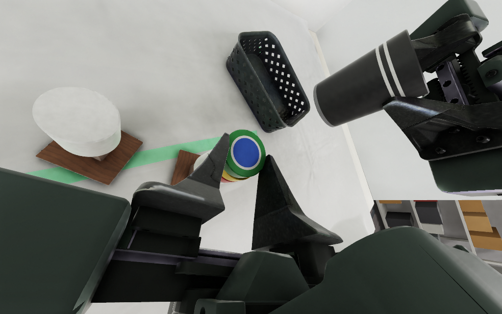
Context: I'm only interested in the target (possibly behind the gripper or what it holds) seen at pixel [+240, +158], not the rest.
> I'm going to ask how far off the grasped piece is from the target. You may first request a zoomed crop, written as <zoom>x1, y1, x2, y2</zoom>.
<zoom>200, 110, 300, 210</zoom>
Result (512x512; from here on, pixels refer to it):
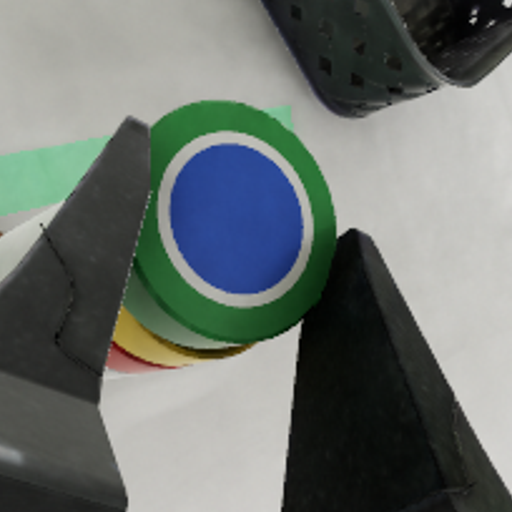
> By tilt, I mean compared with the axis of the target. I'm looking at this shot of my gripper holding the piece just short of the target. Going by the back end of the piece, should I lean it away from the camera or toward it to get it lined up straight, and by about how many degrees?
Away from the camera, 7°
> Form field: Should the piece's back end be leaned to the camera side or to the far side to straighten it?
The back end should be leaned 7° to the far side.
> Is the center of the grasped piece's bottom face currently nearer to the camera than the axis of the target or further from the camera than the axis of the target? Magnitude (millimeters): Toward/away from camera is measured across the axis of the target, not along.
2 mm nearer
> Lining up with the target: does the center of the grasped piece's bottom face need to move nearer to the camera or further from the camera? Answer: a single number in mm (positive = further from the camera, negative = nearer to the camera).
+2
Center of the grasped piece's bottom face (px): (202, 232)
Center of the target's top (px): (207, 246)
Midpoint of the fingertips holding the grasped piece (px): (236, 198)
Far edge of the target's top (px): (285, 216)
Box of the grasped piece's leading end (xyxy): [92, 121, 298, 348]
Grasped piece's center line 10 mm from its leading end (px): (230, 221)
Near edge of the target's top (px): (114, 281)
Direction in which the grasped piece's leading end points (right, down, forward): [-0.52, 0.18, 0.84]
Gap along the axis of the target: 3 mm
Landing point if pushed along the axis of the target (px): (193, 236)
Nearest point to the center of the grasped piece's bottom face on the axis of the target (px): (216, 242)
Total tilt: 7 degrees
